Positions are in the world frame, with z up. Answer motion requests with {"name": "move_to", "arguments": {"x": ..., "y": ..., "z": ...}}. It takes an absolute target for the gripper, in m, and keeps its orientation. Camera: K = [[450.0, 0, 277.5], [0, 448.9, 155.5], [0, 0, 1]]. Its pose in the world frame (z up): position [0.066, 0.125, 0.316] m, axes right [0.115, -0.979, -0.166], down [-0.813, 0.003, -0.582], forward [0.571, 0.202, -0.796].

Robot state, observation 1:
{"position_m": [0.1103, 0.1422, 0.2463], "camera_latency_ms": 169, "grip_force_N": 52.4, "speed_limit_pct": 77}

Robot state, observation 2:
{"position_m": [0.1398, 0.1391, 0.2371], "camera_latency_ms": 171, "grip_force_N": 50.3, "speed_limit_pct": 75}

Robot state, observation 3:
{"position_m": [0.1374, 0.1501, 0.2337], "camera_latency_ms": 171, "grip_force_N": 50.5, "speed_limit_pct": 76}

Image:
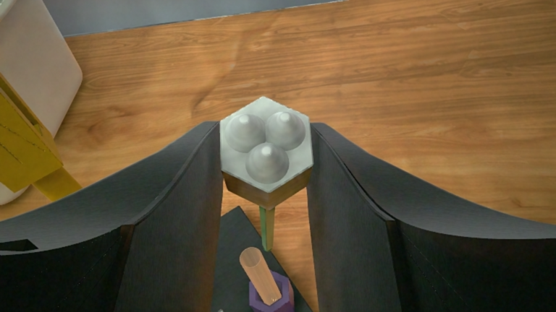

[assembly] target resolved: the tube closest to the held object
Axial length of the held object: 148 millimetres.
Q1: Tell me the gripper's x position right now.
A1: 0.1374
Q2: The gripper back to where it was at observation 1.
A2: {"name": "move_to", "arguments": {"x": 0.1103, "y": 0.1422, "z": 0.2463}}
